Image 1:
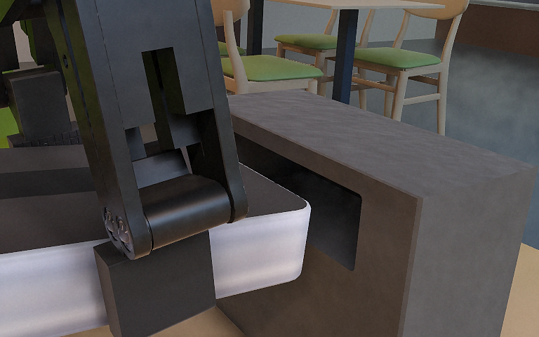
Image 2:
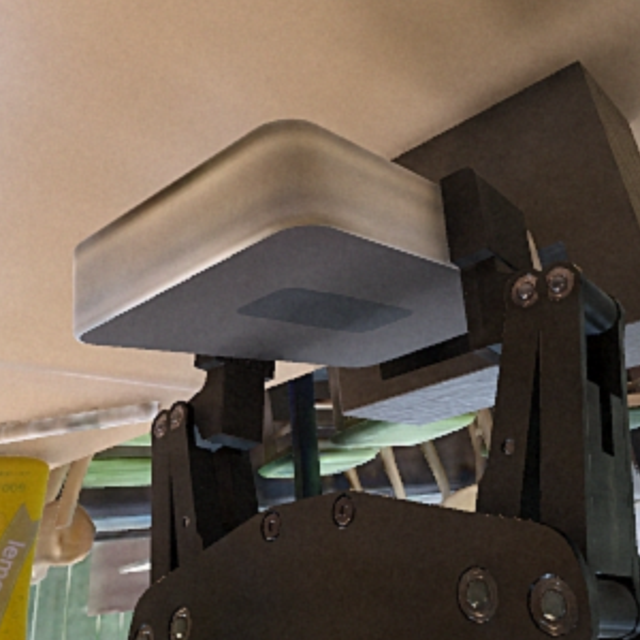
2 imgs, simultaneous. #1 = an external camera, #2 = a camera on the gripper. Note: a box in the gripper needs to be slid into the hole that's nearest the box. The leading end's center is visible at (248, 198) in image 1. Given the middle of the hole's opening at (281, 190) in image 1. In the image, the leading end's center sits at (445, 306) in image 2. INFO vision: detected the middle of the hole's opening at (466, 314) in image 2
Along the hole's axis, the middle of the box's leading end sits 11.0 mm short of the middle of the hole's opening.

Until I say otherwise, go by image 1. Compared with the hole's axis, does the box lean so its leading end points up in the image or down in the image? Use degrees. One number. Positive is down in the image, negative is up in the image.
5

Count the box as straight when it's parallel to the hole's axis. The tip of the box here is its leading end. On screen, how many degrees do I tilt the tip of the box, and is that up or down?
5°, up

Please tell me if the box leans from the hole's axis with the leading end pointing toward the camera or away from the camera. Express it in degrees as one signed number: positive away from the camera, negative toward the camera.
3
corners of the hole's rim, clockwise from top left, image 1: (226, 127), (362, 195), (353, 273), (225, 187)
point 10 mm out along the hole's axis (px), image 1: (251, 197)
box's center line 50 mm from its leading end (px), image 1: (54, 222)
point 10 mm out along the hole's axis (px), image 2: (447, 307)
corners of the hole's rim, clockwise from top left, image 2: (372, 315), (562, 240), (584, 314), (381, 381)
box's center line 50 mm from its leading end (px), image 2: (319, 275)
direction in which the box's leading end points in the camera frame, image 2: [0.60, 0.23, 0.76]
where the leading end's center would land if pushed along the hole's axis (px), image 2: (466, 314)
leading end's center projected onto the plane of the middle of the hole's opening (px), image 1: (281, 191)

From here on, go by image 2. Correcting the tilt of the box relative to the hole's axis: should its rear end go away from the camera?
yes
